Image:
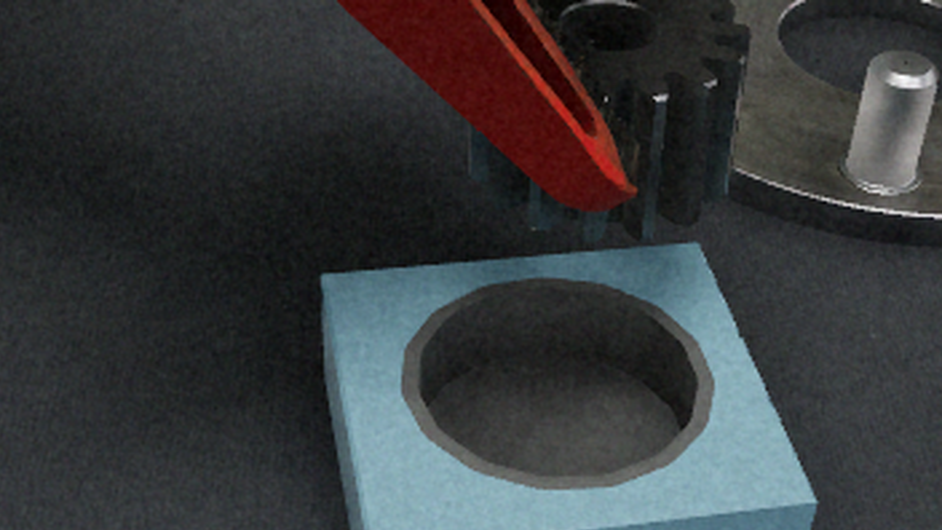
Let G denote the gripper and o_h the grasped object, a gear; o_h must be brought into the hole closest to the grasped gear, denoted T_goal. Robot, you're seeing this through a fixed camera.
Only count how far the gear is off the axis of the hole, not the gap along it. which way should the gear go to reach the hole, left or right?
left
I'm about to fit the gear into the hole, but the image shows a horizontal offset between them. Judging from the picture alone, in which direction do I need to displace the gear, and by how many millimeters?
Left, 3.4 mm.
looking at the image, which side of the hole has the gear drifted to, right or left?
right
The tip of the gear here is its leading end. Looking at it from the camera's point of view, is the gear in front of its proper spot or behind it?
behind
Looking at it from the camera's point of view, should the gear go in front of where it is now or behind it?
front
